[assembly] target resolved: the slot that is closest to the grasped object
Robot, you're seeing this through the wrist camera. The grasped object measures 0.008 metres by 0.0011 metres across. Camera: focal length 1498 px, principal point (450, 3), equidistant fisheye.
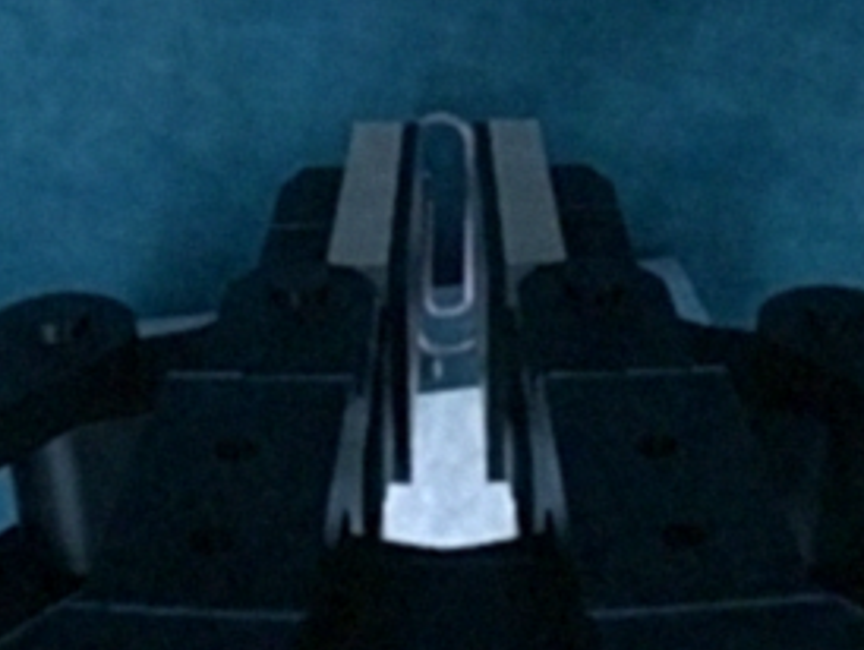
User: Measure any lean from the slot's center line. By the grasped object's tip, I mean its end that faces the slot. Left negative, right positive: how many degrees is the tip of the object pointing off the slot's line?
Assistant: -6°
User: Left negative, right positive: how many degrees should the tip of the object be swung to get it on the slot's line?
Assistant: 6°
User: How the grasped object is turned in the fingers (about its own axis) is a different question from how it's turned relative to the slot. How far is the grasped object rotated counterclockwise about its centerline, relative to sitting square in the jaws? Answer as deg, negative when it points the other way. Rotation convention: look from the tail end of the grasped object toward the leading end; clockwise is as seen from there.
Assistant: 7
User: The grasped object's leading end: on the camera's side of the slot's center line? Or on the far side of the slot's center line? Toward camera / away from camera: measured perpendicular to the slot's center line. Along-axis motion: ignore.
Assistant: Camera's side
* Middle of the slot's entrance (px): (383, 374)
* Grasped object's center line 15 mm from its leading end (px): (446, 230)
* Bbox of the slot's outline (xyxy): [324, 356, 442, 393]
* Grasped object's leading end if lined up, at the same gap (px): (380, 356)
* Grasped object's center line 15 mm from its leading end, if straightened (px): (433, 232)
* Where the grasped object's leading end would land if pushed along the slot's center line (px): (451, 374)
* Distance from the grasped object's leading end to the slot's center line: 0.79 cm
